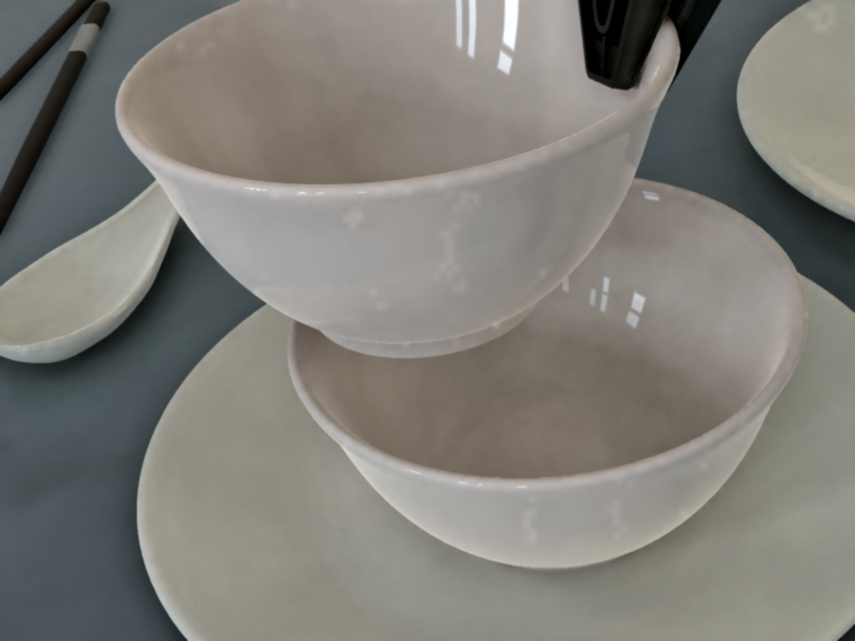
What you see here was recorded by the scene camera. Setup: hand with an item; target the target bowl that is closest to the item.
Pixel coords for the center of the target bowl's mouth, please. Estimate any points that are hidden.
[542, 309]
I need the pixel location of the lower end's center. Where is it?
[425, 293]
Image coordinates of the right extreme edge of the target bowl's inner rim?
[788, 276]
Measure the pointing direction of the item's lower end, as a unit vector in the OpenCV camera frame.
[0.11, 0.84, 0.53]
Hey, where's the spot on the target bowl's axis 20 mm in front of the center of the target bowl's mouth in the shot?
[534, 232]
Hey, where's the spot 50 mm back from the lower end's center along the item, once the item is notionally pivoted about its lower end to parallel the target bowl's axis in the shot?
[393, 90]
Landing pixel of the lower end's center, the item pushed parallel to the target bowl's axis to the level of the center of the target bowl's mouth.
[429, 313]
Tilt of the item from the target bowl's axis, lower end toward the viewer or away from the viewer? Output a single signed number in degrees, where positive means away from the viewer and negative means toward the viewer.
-5
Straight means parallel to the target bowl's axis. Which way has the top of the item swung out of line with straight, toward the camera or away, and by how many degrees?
Away from the camera, 5°
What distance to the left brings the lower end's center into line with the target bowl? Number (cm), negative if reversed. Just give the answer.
-2.4
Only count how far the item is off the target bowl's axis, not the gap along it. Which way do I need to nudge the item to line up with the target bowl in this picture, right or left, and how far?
Right, 24 mm
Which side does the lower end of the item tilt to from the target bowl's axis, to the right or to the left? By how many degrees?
Left, 1 degree
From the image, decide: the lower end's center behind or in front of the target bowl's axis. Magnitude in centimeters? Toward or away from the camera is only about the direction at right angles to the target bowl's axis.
Behind, 0.4 cm
